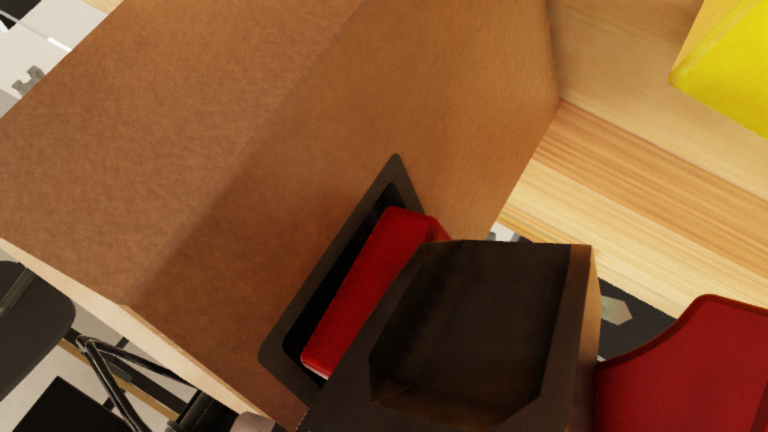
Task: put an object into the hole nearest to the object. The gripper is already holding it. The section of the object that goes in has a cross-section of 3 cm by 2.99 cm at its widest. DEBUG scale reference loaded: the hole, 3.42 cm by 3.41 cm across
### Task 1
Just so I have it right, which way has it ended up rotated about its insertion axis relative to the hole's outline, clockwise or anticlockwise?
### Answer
Anticlockwise
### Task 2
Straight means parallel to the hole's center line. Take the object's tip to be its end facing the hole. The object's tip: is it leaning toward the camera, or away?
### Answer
away
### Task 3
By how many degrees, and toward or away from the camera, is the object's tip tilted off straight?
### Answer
6 degrees, away from the camera.
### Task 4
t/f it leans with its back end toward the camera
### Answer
true
